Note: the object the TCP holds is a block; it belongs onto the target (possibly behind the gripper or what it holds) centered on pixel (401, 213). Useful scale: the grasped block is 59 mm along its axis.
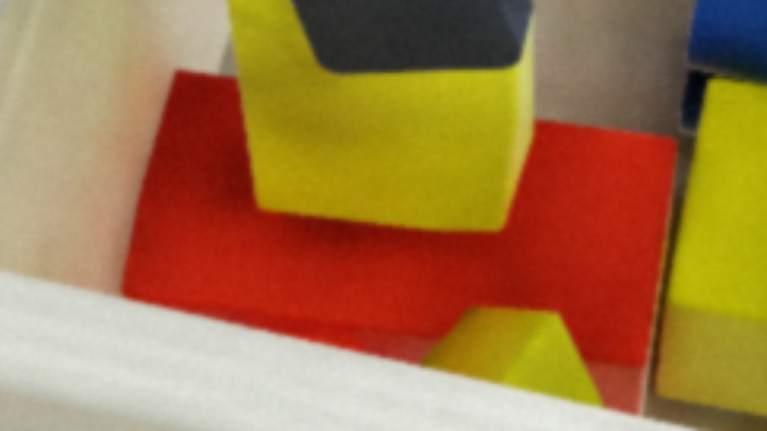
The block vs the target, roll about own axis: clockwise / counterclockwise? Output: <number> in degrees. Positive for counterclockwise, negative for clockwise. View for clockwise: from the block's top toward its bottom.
1
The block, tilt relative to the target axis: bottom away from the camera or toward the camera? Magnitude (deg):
1° away
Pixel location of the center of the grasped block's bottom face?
[395, 170]
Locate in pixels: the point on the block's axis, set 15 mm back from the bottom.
[392, 114]
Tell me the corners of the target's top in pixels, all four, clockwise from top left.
[161, 62], [680, 134], [646, 367], [117, 293]
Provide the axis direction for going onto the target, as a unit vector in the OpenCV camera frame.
[-0.02, 0.40, 0.92]
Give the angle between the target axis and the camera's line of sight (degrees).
24
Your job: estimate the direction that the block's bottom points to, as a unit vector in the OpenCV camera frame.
[-0.01, 0.38, 0.92]
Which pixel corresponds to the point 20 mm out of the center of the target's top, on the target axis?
[400, 138]
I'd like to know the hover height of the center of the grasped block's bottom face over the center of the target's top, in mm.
11.7
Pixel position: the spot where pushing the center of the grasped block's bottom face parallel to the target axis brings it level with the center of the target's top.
[395, 213]
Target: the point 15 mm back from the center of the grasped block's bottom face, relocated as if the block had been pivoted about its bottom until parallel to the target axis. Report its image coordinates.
[394, 113]
